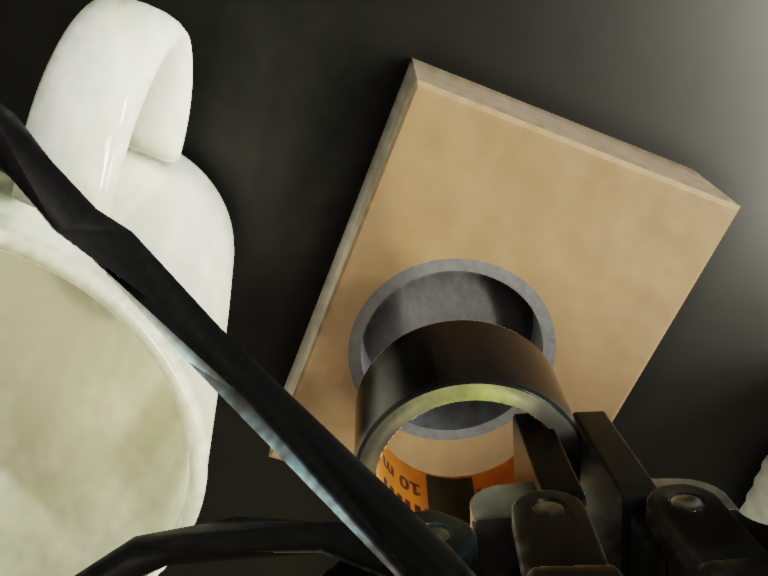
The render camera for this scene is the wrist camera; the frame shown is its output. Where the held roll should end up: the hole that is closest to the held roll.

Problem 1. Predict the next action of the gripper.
Shift the held roll 0.8 mm right and 3.8 mm to the far side. Then push it straight in.

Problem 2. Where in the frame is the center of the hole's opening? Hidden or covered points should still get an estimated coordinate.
[451, 354]

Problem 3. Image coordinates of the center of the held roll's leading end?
[457, 409]

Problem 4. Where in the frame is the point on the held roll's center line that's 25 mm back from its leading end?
[467, 478]

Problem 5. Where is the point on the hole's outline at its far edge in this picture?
[464, 430]

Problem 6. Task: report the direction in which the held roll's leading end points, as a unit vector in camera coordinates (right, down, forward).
[0.00, -0.42, 0.91]

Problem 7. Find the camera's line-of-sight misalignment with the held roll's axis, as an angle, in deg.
34°

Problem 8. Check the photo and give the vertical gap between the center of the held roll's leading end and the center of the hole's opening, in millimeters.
32.2 mm

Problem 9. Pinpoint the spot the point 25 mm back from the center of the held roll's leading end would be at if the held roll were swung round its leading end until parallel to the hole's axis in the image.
[468, 477]

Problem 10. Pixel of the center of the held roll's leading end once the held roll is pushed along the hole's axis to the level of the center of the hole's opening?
[446, 343]
